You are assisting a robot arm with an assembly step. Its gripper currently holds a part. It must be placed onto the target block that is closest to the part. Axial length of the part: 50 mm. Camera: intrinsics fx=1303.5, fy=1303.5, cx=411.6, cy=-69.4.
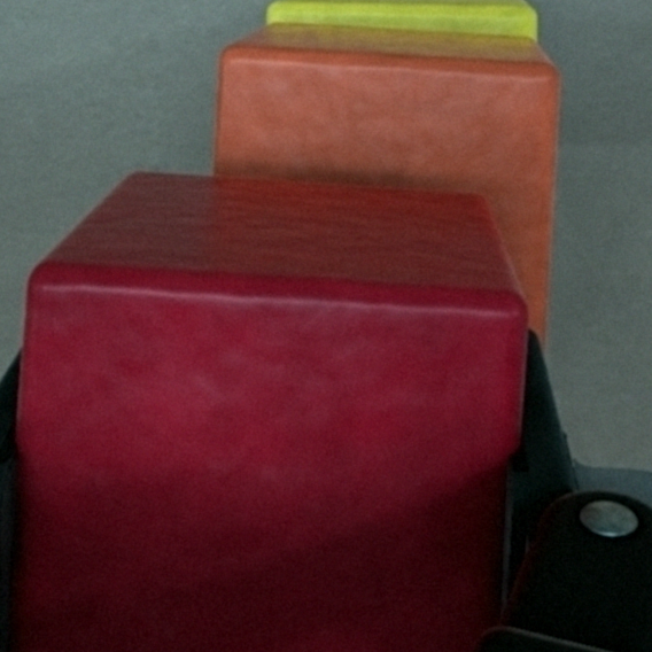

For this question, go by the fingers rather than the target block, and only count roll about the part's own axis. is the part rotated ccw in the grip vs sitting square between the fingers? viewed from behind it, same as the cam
no
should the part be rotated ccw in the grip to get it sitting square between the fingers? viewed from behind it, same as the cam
yes
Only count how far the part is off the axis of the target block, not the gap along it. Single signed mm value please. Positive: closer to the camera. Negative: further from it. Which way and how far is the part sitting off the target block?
-16.3
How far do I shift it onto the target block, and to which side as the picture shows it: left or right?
5.9 mm to the right
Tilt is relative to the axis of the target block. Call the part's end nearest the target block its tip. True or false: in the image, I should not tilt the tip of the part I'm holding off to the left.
True
